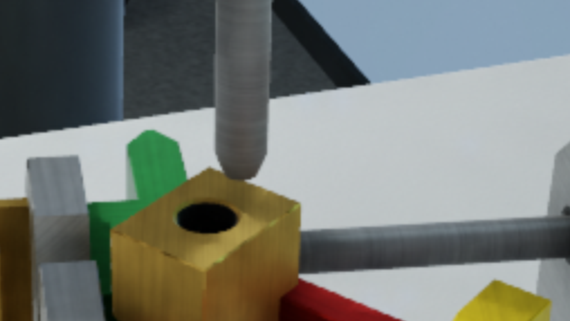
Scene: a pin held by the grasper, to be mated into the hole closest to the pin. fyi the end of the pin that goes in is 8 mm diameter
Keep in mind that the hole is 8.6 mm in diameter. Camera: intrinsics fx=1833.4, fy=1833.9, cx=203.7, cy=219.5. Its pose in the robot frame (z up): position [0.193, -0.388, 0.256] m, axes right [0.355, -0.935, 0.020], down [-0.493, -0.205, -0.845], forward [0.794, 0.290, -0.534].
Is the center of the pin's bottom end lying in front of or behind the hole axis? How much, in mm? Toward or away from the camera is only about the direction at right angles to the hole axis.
behind, 4.7 mm

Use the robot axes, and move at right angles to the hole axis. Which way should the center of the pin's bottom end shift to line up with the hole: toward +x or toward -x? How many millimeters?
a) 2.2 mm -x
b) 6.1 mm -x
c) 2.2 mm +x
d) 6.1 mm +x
b

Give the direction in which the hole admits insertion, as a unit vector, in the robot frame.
[0.00, 0.00, -1.00]

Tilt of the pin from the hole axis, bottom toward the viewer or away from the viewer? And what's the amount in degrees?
toward, 1°

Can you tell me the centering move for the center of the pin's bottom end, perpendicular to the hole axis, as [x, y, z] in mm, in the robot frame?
[-6.1, 3.1, 0.0]

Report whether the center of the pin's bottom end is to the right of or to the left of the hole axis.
right

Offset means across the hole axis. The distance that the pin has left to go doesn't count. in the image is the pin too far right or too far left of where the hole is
too far right

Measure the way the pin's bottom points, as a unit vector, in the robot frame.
[-0.01, -0.02, -1.00]

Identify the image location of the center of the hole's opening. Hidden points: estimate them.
(206, 216)

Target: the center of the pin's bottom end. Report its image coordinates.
(240, 173)

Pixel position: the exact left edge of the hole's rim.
(176, 215)

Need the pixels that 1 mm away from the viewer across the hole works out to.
3.6

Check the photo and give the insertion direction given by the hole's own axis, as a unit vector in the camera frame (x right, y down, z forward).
[-0.02, 0.85, 0.53]

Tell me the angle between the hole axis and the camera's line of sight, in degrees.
58°

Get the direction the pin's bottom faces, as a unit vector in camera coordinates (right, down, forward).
[-0.01, 0.86, 0.52]

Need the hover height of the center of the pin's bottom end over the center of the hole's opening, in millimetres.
4.8 mm

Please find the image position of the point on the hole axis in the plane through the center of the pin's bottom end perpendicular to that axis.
(207, 188)

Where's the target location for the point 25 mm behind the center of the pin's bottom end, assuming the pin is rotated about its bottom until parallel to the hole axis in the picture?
(245, 23)

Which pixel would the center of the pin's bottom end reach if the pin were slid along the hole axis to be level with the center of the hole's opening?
(239, 200)
